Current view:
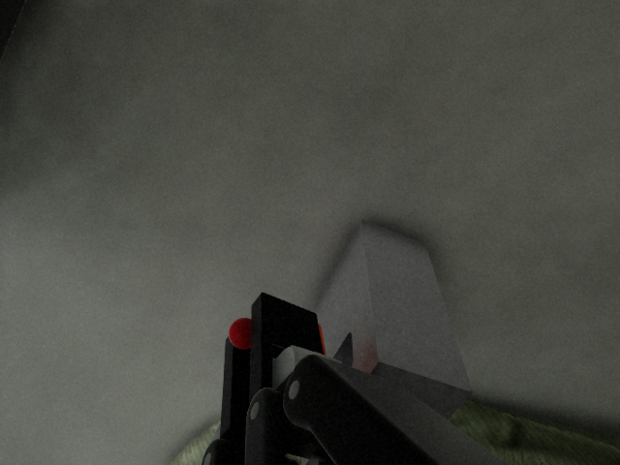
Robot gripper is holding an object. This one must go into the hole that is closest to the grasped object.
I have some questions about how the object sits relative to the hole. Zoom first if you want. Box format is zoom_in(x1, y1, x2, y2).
zoom_in(210, 250, 410, 450)
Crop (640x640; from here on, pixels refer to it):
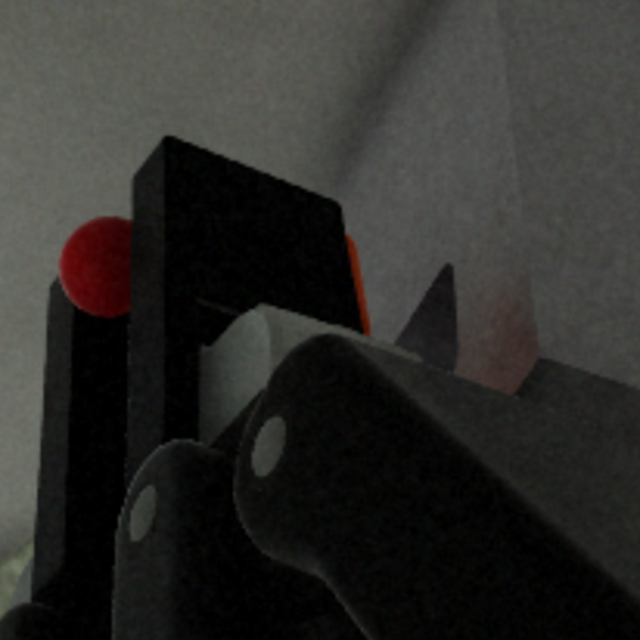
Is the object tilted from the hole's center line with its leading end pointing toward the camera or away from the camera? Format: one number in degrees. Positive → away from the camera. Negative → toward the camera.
14
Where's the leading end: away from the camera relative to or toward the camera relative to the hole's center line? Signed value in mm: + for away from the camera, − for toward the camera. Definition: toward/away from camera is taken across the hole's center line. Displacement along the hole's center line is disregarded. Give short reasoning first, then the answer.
Leading end at [326, 337], hole at [417, 366]
Gap along the axis ≈ 11.7 mm
Pushed straight in, it lands at [426, 369]
Its miss has a component of 9.2 px toward the camera
Scale that way ≈ 2.99 px/mm
Offset = 9.2 / 2.99 = 3.1 mm
Answer: -3.1
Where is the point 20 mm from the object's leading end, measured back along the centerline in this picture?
[161, 282]
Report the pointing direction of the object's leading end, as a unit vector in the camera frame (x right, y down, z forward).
[0.84, 0.38, 0.39]
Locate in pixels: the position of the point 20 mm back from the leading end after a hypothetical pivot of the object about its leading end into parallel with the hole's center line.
[149, 281]
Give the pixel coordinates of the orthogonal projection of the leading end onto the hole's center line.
[319, 334]
